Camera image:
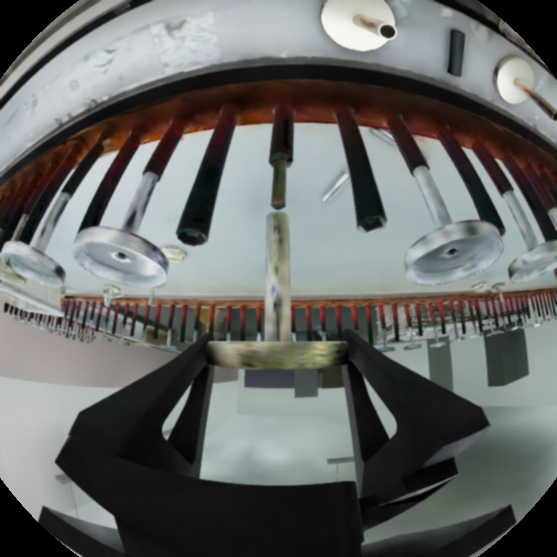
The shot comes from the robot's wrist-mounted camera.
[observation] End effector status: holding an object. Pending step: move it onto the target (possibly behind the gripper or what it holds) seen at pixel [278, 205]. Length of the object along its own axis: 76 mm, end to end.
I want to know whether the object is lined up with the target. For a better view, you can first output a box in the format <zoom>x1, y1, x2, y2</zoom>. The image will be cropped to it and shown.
<zoom>220, 170, 320, 270</zoom>
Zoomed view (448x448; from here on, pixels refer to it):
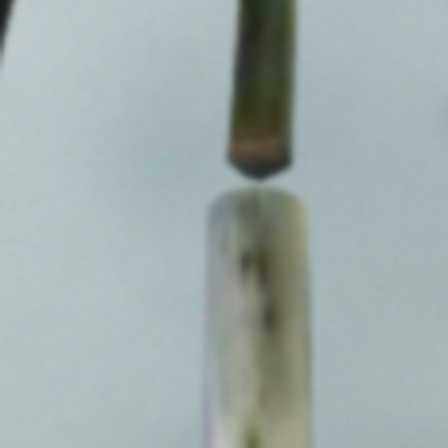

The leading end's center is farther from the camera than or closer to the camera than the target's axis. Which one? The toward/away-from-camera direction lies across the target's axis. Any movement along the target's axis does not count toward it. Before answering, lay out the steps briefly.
Leading end at [257, 214], target at [259, 161]
Gap along the axis ≈ 6.2 mm
Pushed straight on, it lands at [258, 175]
Its miss has a component of 13.8 px farther from the camera
Scale that way ≈ 5.08 px/mm
Offset = 13.8 / 5.08 = 2.7 mm
Answer: Farther

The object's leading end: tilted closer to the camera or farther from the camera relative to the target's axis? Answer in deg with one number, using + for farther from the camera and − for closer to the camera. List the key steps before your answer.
If it were straight, the object would be seen about 53° from end-on
It's seen about 58° from end-on
Its tail end leans 58 - 53 = 5° farther from the camera, so its leading end points closer to the camera
Answer: -5
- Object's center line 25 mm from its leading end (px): [257, 403]
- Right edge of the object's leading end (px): [308, 214]
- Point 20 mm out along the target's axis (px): [257, 295]
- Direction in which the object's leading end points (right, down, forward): [0.00, -0.96, 0.29]
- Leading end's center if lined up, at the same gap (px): [259, 200]
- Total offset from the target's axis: 2.7 mm
